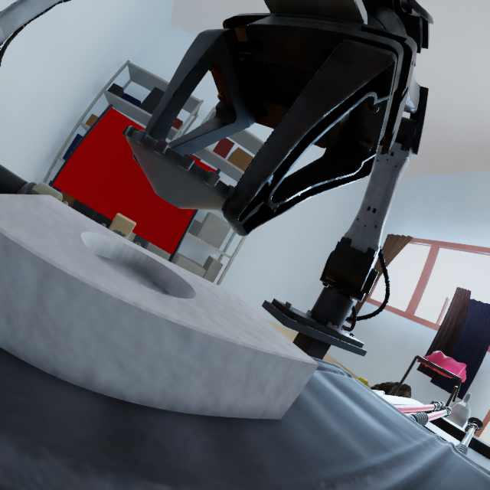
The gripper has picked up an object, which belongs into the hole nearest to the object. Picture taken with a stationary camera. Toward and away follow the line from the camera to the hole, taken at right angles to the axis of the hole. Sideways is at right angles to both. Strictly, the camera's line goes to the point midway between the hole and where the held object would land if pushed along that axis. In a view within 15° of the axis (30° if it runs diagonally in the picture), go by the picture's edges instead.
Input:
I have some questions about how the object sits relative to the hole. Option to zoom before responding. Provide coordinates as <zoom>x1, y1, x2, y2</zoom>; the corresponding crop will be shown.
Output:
<zoom>0, 70, 250, 320</zoom>
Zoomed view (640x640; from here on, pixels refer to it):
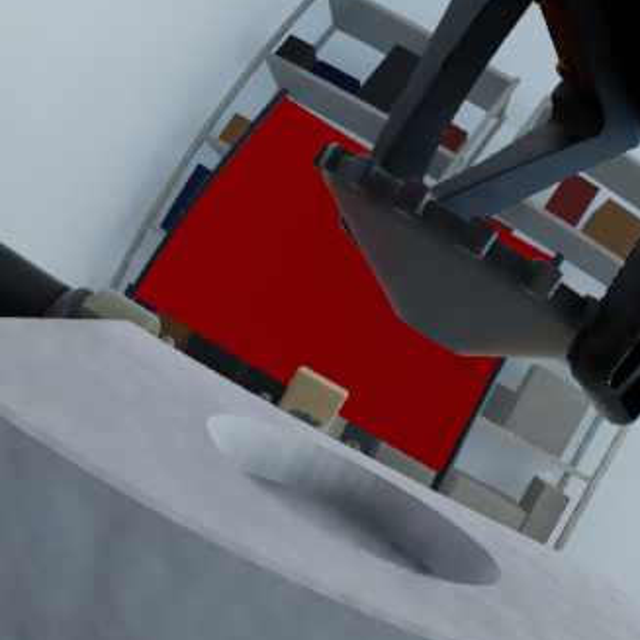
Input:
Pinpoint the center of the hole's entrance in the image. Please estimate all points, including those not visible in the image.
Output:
[356, 494]
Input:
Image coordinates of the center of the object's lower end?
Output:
[430, 335]
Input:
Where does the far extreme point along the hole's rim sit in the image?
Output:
[368, 469]
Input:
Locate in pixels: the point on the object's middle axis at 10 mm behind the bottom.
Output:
[468, 274]
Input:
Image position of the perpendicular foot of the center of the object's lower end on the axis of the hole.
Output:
[440, 340]
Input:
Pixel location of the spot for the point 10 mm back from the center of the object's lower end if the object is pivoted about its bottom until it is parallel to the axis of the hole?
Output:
[467, 275]
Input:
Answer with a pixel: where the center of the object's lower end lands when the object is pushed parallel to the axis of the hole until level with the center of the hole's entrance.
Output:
[347, 488]
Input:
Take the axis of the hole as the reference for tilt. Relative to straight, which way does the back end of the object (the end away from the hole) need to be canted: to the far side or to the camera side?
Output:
Far side
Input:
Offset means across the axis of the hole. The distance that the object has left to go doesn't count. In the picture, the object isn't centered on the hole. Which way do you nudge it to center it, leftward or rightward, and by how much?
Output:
Rightward, 1.6 mm
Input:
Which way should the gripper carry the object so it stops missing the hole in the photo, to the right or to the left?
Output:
It should carry it to the right.
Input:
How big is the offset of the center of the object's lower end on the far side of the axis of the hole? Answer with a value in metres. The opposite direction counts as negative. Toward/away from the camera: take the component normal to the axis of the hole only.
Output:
0.0011
